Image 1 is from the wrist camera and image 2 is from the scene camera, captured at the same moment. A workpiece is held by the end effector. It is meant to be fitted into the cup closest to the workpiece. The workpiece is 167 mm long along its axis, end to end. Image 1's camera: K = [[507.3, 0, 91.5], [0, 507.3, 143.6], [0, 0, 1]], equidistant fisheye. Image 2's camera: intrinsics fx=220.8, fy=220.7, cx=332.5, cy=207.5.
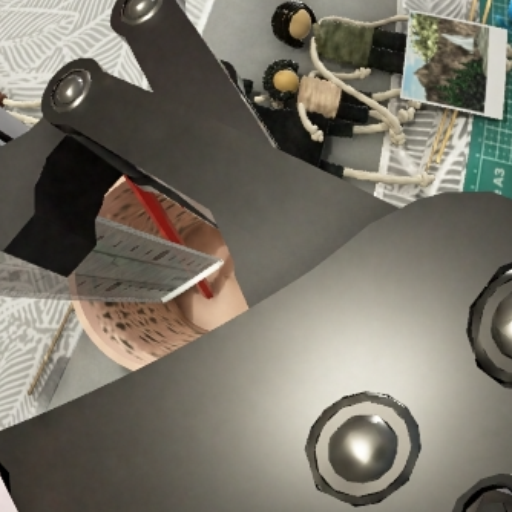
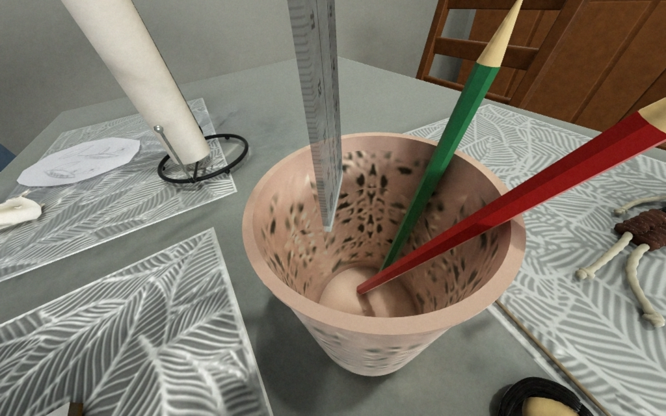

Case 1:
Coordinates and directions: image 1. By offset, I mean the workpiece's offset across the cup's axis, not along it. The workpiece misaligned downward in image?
Yes
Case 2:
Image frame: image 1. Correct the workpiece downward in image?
No
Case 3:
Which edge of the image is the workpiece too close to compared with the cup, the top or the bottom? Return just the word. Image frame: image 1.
bottom
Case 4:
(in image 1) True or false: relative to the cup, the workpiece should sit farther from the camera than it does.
True
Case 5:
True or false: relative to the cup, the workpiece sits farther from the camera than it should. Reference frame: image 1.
False
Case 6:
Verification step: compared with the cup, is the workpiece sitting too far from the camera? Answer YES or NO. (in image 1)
NO
